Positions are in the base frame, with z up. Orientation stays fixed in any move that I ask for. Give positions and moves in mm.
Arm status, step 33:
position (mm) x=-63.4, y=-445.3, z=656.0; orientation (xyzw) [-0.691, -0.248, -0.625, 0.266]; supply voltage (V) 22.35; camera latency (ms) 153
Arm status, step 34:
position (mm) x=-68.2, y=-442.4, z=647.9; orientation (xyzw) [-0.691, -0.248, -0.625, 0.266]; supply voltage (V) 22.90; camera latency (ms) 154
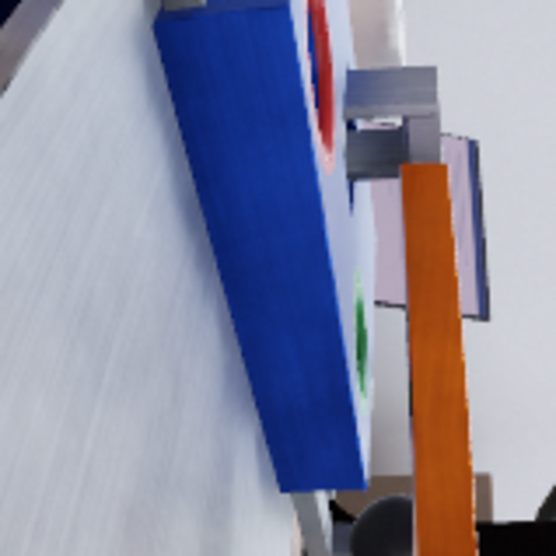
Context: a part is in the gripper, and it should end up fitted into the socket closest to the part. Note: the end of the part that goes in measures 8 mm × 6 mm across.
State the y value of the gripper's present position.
-442.4
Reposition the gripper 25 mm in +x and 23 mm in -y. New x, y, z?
x=-43.2, y=-465.4, z=647.9
